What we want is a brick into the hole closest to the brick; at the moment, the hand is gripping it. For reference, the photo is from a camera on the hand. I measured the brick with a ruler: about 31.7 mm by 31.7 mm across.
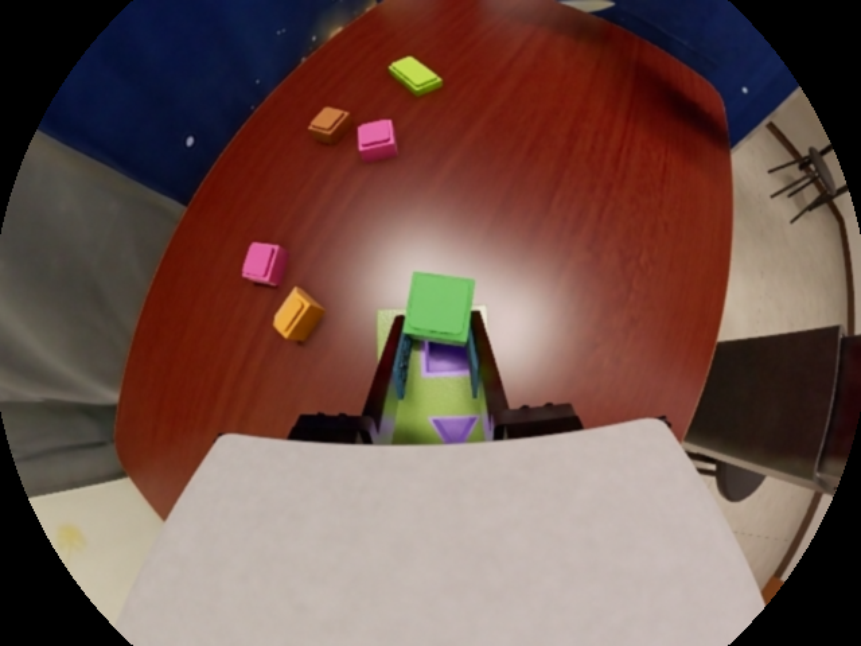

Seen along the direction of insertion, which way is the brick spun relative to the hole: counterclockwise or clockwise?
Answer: It's spun clockwise.
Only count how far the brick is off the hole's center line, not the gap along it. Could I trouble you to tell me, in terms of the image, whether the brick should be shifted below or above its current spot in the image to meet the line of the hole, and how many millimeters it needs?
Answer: Below, 17.0 mm
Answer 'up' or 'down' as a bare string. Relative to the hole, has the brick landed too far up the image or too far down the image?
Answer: up
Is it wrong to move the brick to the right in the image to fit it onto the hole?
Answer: No
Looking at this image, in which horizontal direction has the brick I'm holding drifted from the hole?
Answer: To the left.
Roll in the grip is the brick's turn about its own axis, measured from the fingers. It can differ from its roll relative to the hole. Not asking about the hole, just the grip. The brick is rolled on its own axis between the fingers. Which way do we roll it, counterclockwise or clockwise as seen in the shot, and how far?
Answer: Counterclockwise, 12°
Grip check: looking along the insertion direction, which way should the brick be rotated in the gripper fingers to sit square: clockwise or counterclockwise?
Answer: Counterclockwise
